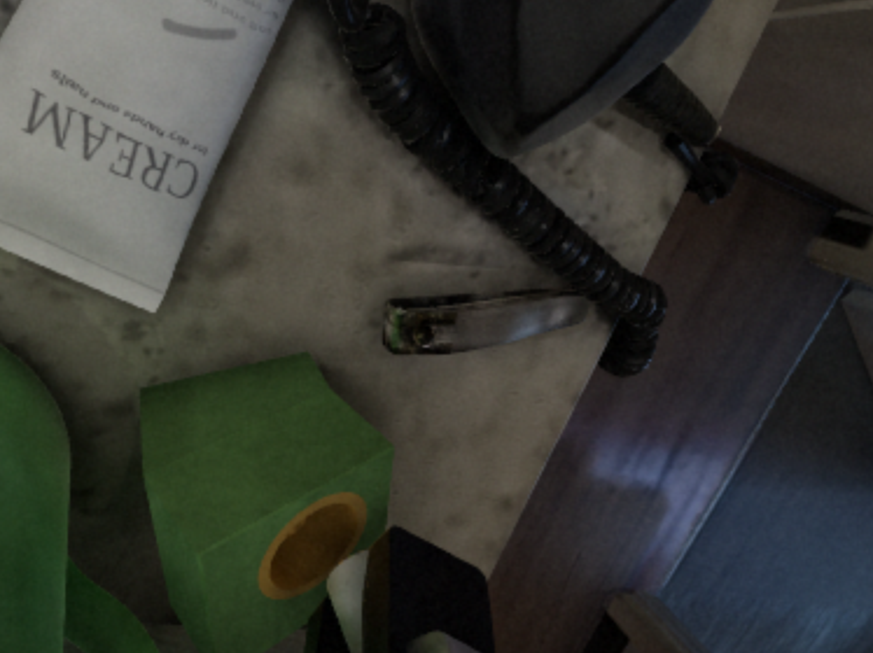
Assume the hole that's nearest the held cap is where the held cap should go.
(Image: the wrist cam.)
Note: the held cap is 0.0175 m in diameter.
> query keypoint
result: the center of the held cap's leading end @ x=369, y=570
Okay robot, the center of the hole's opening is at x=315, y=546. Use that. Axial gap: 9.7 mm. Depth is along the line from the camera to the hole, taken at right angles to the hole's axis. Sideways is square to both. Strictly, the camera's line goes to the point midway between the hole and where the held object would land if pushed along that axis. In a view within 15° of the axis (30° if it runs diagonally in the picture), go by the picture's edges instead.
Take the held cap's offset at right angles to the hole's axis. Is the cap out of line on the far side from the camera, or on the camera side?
On the far side from the camera, 3.6 mm.
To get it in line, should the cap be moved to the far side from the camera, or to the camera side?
To the camera side, 3.6 mm.
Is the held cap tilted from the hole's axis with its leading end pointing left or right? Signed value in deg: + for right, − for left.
22
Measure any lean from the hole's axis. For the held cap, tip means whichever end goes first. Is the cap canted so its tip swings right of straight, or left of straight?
Right
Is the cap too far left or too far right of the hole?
right
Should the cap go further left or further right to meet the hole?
left
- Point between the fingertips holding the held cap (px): x=394, y=593
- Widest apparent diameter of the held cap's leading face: 91 px
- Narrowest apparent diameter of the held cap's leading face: 44 px
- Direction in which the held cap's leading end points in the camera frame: [-0.29, -0.64, 0.71]
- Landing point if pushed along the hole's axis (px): x=338, y=536
